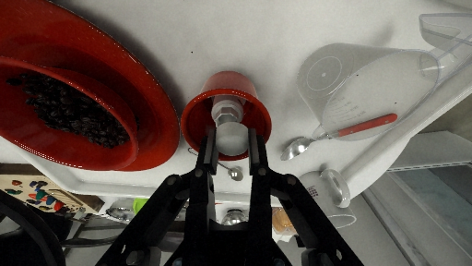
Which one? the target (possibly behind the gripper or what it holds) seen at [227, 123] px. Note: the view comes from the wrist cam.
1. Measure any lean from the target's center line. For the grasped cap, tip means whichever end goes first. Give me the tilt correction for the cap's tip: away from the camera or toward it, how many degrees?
Away from the camera, 11°

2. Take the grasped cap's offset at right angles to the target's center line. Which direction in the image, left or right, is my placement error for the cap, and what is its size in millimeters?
Right, 5.5 mm

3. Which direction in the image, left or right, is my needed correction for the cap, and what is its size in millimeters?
Left, 5.5 mm

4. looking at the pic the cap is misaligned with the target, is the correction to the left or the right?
to the left
